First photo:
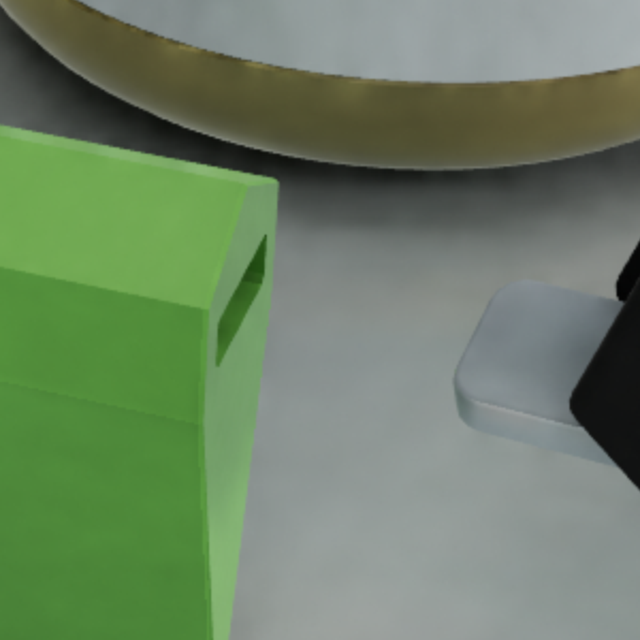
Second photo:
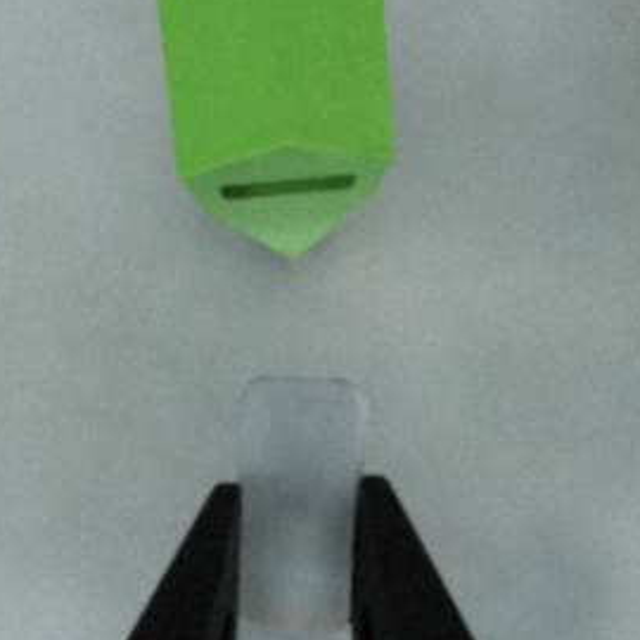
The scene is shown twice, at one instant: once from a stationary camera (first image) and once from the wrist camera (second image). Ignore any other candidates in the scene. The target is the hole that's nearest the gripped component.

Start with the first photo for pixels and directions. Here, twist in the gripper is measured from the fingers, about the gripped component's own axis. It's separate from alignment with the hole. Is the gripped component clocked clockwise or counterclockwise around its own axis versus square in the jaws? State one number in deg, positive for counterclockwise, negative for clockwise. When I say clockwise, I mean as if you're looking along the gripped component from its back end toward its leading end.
18
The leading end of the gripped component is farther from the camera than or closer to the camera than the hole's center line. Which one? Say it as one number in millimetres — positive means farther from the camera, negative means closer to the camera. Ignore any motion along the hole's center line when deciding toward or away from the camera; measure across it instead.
-0.2
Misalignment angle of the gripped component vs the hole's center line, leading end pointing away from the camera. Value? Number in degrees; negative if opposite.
8
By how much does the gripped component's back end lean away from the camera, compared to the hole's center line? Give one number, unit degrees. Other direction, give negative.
-8
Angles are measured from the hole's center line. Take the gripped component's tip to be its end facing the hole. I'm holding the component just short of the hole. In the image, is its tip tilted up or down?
Up
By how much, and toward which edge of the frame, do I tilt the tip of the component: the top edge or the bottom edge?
2° toward the bottom edge
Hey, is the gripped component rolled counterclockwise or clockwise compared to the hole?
Counterclockwise
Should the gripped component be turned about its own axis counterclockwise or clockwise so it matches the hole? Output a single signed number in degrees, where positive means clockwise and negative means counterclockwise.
17
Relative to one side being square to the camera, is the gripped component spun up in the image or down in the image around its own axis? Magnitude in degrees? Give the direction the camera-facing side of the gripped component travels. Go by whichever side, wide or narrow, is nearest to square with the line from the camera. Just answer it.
Up, 36°
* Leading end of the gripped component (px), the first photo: [473, 347]
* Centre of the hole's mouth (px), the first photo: [241, 300]
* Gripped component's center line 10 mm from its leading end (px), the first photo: [562, 370]
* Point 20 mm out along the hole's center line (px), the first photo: [420, 337]
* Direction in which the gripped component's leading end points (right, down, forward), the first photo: [-0.87, -0.25, 0.42]
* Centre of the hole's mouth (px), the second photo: [287, 187]
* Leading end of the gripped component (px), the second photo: [305, 377]
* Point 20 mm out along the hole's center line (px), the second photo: [301, 335]
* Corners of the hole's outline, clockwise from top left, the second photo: [216, 186], [357, 173], [352, 188], [224, 200]
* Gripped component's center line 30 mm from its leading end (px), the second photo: [296, 582]
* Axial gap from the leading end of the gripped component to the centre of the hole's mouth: 25.9 mm
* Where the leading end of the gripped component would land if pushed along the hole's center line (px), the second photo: [287, 187]
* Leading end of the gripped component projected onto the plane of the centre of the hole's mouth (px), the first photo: [241, 299]
